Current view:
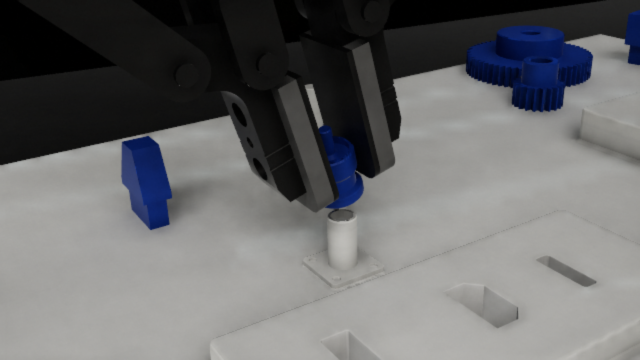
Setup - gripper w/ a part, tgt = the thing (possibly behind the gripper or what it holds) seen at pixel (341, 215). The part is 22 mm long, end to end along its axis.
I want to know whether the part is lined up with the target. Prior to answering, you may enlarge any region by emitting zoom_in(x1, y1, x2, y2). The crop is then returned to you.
zoom_in(260, 80, 410, 230)
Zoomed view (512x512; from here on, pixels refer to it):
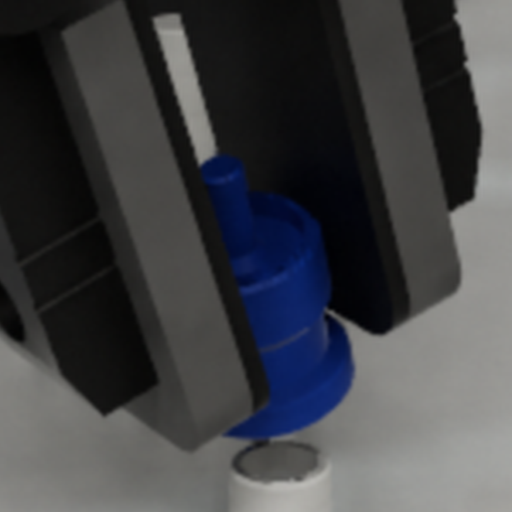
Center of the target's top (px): (279, 462)
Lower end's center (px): (268, 384)
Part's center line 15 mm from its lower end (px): (235, 236)
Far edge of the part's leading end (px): (264, 329)
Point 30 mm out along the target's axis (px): (272, 109)
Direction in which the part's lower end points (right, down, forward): [0.19, 0.77, 0.61]
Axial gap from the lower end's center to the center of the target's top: 0.006 m
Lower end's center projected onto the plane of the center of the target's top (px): (269, 451)
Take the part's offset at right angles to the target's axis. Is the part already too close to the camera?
No
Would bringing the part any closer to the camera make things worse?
No
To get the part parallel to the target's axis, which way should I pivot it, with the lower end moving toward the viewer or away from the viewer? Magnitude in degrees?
15° toward
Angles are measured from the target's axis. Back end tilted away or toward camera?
toward
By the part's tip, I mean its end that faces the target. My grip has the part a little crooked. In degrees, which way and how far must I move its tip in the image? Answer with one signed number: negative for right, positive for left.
9°
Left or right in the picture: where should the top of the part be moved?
Right
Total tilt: 17°
